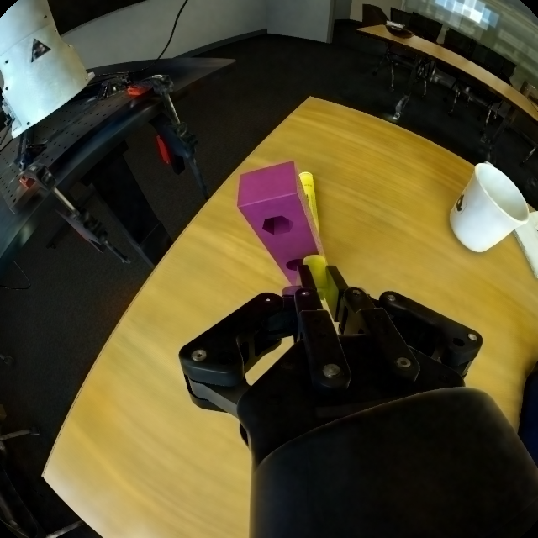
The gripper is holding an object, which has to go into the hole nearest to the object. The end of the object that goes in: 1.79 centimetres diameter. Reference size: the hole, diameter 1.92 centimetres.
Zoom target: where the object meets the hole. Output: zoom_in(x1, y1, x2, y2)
zoom_in(250, 230, 350, 330)
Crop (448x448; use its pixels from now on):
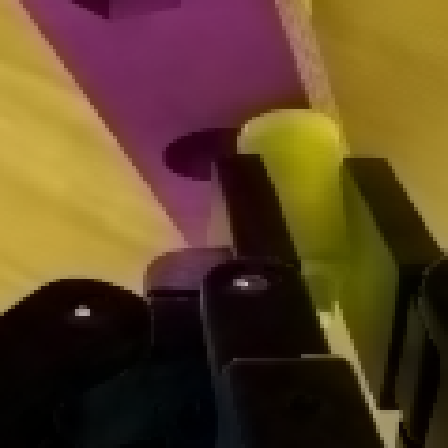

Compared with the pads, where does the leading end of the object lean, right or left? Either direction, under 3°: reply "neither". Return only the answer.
neither

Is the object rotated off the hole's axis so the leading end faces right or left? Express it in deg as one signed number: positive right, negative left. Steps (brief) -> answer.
Leading end at [287, 135]
10 mm back along its center line: [292, 190]
If it were straight, that would be at [293, 192]
The difference has a component of 0.3 px left
At about 6.43 px/mm, that's 0.3 / 6.43 = 0.0 mm
Its rear end leans asin(0.0 / 10) = 0° that way
=> 0

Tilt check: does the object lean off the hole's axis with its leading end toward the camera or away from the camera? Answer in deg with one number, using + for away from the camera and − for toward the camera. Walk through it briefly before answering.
If it were straight, the object would be seen about 62° from end-on
It's seen about 59° from end-on
Its rear end leans 62 - 59 = 3° toward the camera, so its leading end points away from the camera
=> 3

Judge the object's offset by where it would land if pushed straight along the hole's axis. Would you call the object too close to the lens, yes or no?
Yes

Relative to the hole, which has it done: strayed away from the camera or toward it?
toward

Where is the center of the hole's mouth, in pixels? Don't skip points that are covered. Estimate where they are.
[220, 155]

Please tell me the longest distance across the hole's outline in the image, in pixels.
115 px

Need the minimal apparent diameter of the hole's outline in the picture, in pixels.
53 px

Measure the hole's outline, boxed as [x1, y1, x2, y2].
[162, 127, 277, 181]

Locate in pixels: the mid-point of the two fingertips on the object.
[293, 216]

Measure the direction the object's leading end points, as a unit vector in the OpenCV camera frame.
[0.01, -0.87, 0.49]

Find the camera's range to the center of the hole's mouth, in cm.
18.9 cm

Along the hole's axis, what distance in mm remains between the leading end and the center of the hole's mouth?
1.2 mm

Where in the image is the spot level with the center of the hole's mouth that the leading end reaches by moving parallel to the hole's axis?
[287, 128]
